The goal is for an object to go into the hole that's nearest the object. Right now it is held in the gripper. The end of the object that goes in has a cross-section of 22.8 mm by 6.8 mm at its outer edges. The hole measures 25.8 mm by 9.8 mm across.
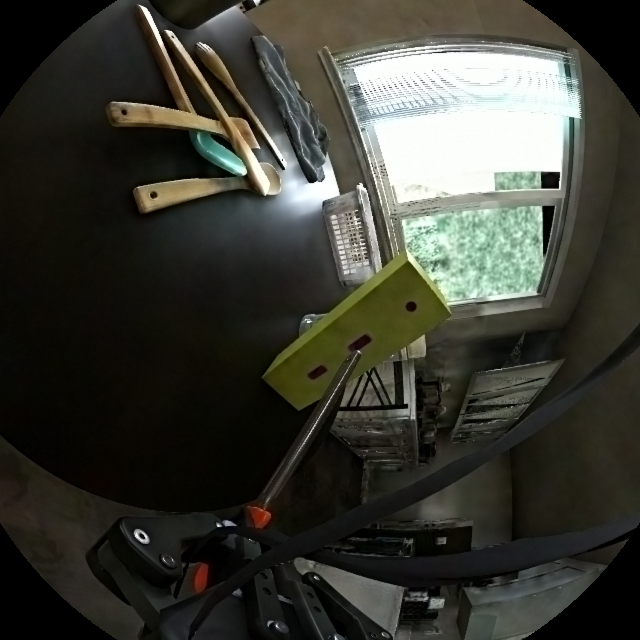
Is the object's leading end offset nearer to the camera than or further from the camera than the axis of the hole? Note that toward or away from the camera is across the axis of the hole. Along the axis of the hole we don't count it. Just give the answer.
Further
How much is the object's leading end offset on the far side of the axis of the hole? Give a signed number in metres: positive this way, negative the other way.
+0.0070
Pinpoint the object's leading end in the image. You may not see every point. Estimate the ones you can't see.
(355, 353)
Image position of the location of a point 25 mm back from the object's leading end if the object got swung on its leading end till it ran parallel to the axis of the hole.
(350, 368)
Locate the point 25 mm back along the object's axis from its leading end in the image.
(346, 369)
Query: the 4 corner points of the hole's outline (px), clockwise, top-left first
(347, 346), (366, 333), (372, 340), (353, 353)
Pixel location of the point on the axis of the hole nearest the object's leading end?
(358, 348)
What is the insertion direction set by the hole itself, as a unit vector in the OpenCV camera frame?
[0.27, -0.44, 0.86]
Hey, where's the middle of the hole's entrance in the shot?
(359, 343)
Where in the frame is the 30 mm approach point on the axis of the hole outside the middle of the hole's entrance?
(355, 360)
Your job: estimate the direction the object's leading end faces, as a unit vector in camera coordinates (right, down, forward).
[0.43, -0.48, 0.76]
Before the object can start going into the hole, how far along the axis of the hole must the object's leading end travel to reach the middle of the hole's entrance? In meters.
0.0093 m
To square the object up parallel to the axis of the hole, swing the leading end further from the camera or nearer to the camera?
Further
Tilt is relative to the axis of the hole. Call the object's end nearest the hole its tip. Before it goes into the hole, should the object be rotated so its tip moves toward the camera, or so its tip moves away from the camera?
It should be rotated so its tip moves away from the camera.
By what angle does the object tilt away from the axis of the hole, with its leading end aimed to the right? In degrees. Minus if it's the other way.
+9
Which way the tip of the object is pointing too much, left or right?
It points too much to the right.
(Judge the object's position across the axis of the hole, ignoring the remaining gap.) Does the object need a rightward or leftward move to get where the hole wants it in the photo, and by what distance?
Rightward, 1.8 mm
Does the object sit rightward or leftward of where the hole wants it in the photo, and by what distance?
Leftward, 1.8 mm
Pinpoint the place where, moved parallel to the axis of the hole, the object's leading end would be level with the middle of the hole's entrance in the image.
(356, 348)
